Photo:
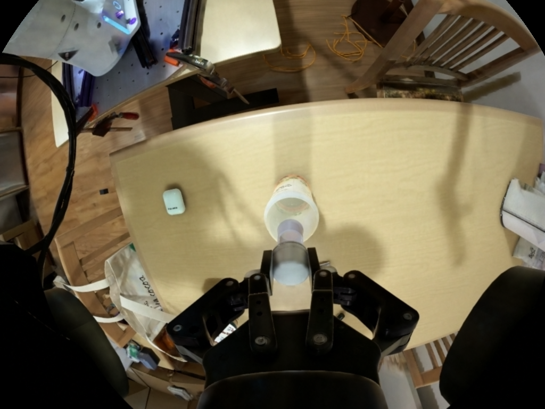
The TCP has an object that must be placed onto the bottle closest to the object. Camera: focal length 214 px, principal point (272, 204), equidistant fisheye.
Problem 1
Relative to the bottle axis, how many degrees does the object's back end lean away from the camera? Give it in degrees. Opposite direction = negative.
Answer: +11
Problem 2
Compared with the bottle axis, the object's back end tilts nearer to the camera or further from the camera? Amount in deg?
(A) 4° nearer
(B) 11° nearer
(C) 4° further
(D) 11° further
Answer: D
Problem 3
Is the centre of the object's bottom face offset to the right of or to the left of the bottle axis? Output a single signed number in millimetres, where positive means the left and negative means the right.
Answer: +0.2
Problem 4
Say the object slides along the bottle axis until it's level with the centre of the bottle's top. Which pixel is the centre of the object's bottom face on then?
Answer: (290, 244)
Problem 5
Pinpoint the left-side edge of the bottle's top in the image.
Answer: (277, 240)
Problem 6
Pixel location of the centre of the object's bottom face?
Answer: (289, 254)
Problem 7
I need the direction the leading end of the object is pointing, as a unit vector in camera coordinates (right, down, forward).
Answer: [0.04, -0.47, 0.88]
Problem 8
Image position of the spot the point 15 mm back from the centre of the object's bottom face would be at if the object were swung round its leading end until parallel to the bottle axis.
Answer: (289, 263)
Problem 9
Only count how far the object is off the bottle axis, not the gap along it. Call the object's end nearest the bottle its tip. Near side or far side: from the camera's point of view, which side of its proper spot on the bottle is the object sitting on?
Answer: Far side
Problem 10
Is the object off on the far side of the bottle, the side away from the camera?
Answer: Yes
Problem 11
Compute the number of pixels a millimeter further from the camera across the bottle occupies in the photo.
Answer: 0.9
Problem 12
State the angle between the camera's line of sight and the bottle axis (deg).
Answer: 27
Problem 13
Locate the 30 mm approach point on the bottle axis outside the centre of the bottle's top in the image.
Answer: (289, 257)
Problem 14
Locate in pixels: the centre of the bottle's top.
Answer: (290, 241)
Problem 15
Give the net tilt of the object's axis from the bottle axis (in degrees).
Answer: 12
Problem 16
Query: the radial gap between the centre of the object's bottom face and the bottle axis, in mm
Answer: 3.3
